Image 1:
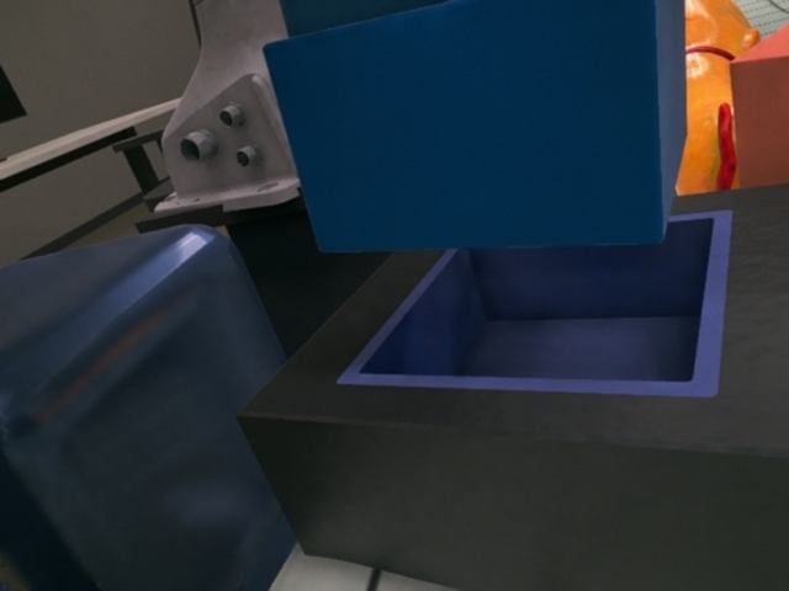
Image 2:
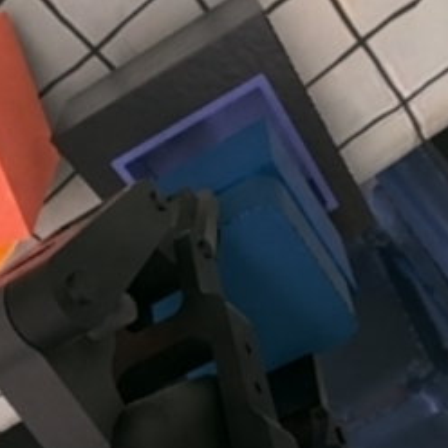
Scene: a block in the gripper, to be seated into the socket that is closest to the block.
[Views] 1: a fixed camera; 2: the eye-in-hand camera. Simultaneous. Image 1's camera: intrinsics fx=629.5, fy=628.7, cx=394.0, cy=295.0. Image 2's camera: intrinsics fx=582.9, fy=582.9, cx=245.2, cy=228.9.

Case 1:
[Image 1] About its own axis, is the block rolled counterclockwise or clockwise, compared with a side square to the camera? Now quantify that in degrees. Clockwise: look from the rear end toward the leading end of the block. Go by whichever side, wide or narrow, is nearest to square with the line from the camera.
18° clockwise
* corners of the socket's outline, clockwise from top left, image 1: (464, 241), (714, 217), (692, 382), (357, 373)
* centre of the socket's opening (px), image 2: (229, 185)

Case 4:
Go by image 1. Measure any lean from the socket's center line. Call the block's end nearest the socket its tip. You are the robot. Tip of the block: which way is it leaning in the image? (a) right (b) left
b

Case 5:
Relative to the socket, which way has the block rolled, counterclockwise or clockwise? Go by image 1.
counterclockwise
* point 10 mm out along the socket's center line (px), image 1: (536, 251)
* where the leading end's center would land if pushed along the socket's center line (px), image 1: (540, 292)
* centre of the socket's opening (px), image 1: (545, 291)
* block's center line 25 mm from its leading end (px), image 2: (238, 253)
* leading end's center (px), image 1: (516, 189)

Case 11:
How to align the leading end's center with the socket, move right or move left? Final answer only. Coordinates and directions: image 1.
right

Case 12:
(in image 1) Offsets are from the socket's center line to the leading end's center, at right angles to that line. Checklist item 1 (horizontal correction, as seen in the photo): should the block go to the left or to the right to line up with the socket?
Right
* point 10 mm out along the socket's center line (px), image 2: (231, 197)
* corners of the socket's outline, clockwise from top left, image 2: (122, 165), (258, 85), (328, 204), (205, 268)
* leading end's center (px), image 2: (237, 217)
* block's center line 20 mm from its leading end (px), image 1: (502, 91)
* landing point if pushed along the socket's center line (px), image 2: (232, 186)

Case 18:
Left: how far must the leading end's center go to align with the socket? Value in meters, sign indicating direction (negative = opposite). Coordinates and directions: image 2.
0.0009

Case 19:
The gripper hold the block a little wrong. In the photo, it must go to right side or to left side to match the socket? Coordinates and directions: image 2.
Left side

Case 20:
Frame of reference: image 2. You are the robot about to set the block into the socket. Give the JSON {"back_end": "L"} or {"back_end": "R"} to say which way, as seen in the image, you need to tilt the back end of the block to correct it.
{"back_end": "R"}
